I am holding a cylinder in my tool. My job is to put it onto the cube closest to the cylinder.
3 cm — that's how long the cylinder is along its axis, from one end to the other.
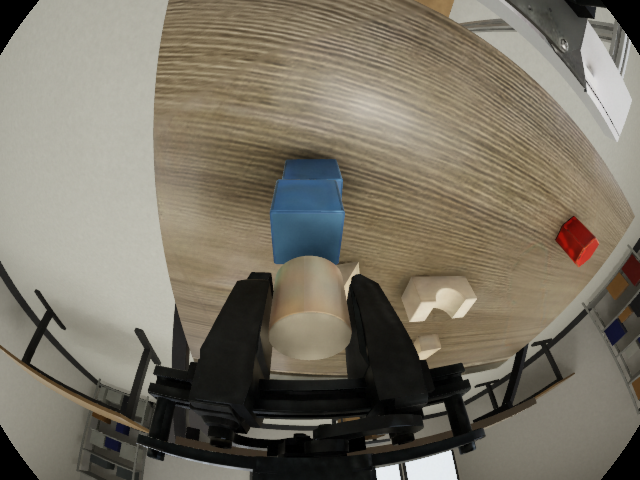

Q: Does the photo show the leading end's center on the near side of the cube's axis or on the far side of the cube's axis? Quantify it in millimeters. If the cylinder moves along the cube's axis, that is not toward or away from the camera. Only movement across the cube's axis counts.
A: far side, 15.5 mm
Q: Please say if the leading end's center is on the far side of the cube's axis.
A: yes
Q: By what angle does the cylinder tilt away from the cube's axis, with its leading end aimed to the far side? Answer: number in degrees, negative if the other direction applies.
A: 6.2
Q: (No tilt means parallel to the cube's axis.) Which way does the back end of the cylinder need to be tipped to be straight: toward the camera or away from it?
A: The back end needs to be tipped away from the camera.
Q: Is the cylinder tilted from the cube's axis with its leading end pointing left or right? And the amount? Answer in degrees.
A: right, 0.6 degrees
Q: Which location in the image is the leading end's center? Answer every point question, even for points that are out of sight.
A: (309, 282)
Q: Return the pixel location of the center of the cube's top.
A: (306, 240)
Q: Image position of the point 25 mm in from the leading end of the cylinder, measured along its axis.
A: (309, 328)
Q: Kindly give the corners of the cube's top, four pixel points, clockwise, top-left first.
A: (268, 210), (346, 211), (338, 265), (273, 265)
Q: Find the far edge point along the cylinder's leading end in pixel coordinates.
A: (309, 305)
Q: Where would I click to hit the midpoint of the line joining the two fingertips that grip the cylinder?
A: (309, 296)
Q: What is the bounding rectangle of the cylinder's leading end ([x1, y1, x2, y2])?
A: [275, 254, 342, 305]
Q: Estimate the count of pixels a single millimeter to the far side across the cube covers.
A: 1.9
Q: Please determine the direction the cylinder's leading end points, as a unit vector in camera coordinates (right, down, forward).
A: [-0.04, -0.53, 0.85]
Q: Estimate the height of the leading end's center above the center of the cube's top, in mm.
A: 9.0 mm
